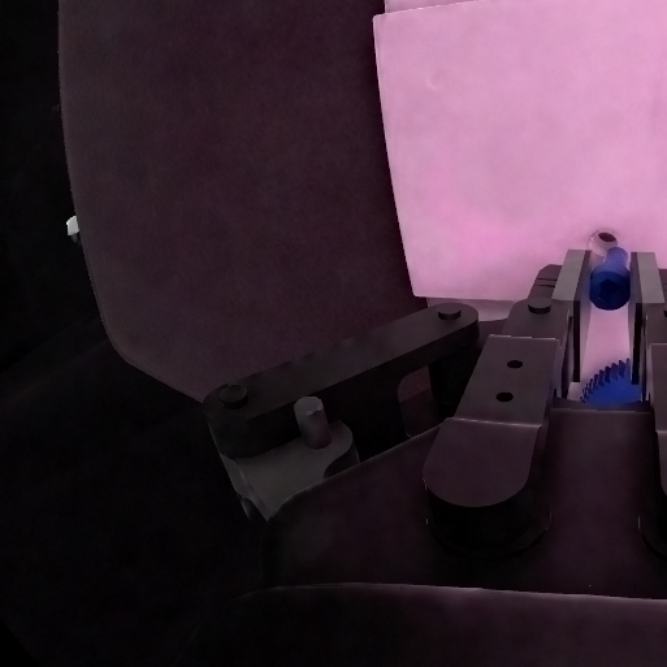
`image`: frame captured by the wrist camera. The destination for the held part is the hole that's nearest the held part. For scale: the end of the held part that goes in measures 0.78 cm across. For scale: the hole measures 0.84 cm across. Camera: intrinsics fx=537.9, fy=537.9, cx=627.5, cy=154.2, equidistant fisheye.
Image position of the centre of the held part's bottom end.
[616, 257]
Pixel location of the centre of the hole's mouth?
[604, 244]
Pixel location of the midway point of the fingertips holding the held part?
[609, 291]
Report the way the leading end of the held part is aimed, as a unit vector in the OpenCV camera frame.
[0.07, -0.17, 0.98]
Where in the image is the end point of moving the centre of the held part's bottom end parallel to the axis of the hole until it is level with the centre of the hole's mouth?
[618, 251]
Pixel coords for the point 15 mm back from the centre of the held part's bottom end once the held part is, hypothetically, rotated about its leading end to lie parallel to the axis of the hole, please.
[612, 278]
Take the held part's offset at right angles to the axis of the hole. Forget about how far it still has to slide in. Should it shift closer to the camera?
Yes
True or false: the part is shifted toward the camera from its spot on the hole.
False
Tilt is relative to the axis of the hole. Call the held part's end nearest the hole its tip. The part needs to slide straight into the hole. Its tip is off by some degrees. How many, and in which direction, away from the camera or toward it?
3 degrees, away from the camera.
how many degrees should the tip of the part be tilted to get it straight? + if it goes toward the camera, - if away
+3°
